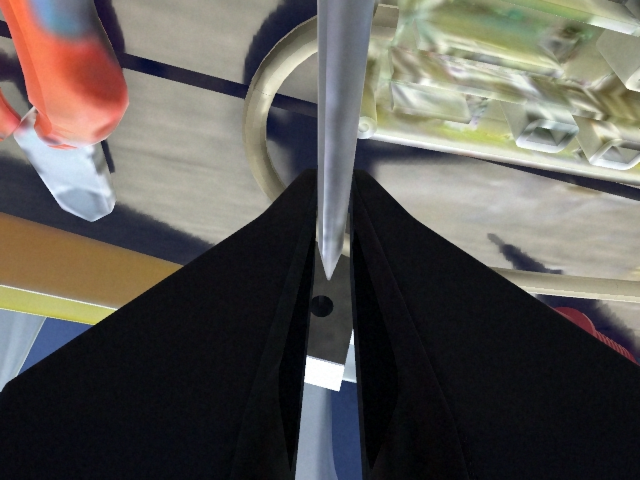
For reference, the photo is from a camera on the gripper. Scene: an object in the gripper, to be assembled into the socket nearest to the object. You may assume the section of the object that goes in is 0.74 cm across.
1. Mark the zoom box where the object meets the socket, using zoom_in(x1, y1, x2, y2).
zoom_in(230, 220, 380, 370)
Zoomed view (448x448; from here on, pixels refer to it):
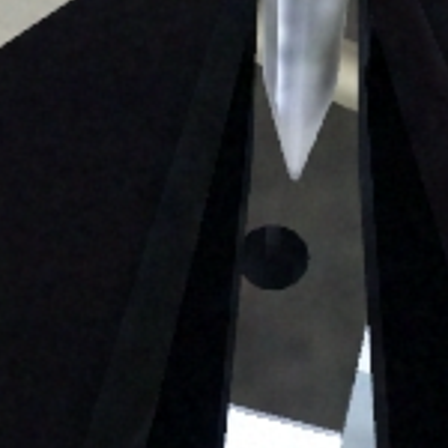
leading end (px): (294, 176)
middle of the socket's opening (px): (273, 257)
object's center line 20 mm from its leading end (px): (300, 76)
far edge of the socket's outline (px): (275, 224)
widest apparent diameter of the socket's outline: 73 px
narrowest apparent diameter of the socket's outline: 65 px
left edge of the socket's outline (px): (236, 254)
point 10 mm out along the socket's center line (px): (275, 217)
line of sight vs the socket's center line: 26°
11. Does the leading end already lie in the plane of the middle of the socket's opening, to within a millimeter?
no
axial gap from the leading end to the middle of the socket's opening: 14.7 mm
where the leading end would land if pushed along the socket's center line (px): (290, 237)
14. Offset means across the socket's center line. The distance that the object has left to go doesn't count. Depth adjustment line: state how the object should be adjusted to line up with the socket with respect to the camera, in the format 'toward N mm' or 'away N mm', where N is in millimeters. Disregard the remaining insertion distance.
toward 2.8 mm
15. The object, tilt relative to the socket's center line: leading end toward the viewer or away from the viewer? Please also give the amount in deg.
away, 1°
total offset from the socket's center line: 3.4 mm
